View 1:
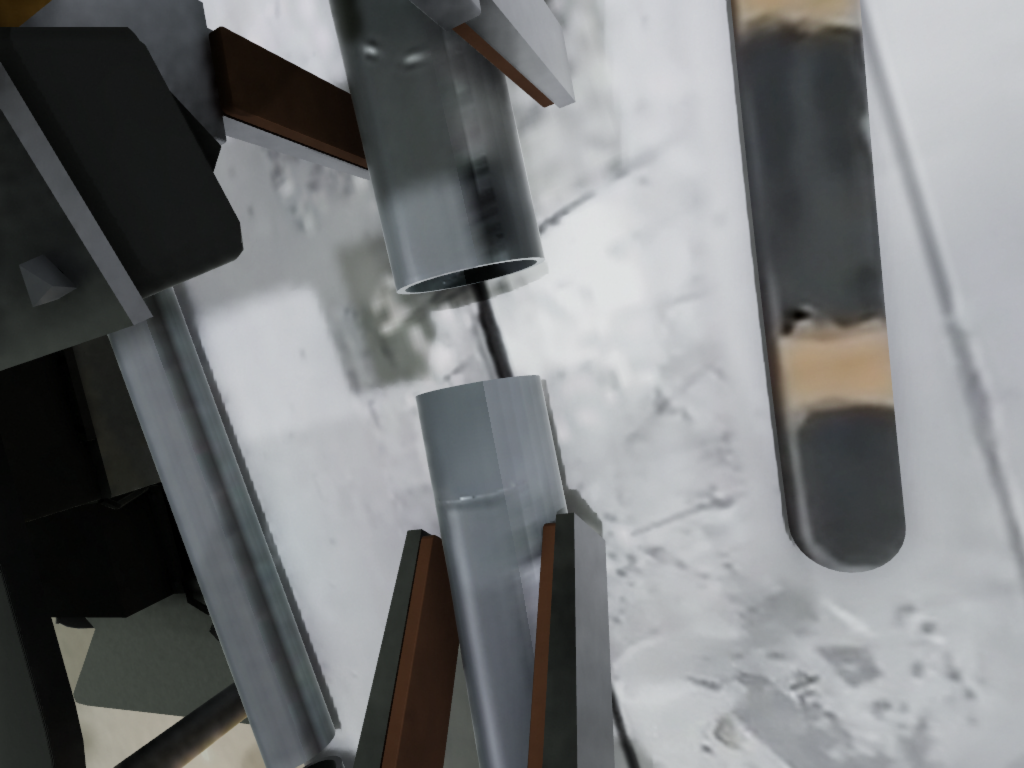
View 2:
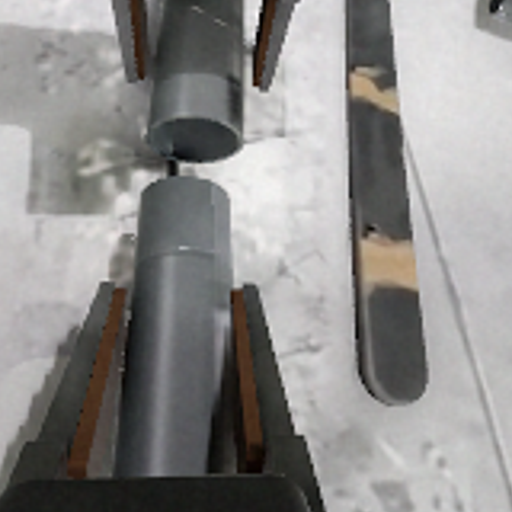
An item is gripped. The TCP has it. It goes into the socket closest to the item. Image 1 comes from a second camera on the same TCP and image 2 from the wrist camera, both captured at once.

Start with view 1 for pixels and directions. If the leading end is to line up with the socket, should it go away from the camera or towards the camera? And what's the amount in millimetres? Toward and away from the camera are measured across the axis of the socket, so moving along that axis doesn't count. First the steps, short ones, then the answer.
View 1: leading end at [478, 386], socket at [470, 274]
View 2: leading end at [185, 201], socket at [195, 140]
Let g be the gap along the axis, d the offset away from view 1's camera, and s the offset to the right in view 1
s ≈ -4.0 mm
In view 1 it looks 23.3 mm out along the axis: 0.99 g + 0.11 d = 23.3
In view 2 it looks -1.8 mm across the axis (right is positive): -0.47 d + 0.88 s = -1.8
Solving: g = 23.9 mm, d = -3.7 mm
=> Away, 3.7 mm

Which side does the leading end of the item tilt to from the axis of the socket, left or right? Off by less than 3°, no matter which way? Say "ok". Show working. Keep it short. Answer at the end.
Leading end at [478, 386]
50 mm back along its center line: [518, 622]
If it were straight, that would be at [530, 606]
The difference has a component of 14.5 px left
At about 4.67 px/mm, that's 14.5 / 4.67 = 3.1 mm
Its rear end leans asin(3.1 / 50) = 4° that way, so its leading end points right
=> Right

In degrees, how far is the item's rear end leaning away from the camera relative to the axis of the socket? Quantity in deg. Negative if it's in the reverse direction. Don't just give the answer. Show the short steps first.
Leading end at [478, 386]
50 mm back along its center line: [518, 622]
If it were straight, that would be at [530, 606]
The difference has a component of 15.2 px towards the camera
At about 2.09 px/mm, that's 15.2 / 2.09 = 7.3 mm
Its rear end leans asin(7.3 / 50) = 8° that way, so its leading end points away from the camera
=> -8

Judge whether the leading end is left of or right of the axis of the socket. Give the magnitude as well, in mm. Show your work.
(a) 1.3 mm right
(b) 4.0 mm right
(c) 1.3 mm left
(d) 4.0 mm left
Leading end at [478, 386], socket at [470, 274]
Gap along the axis ≈ 23.8 mm
Pushed straight in, it lands at [452, 277]
Its miss has a component of 18.6 px left
Scale that way ≈ 4.67 px/mm
Offset = 18.6 / 4.67 = 4.0 mm
=> d
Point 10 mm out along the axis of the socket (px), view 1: [481, 319]
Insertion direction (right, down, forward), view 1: [-0.23, -0.97, -0.08]
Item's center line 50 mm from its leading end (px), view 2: [174, 386]
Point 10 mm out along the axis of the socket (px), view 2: [193, 167]
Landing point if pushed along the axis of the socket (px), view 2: [190, 132]
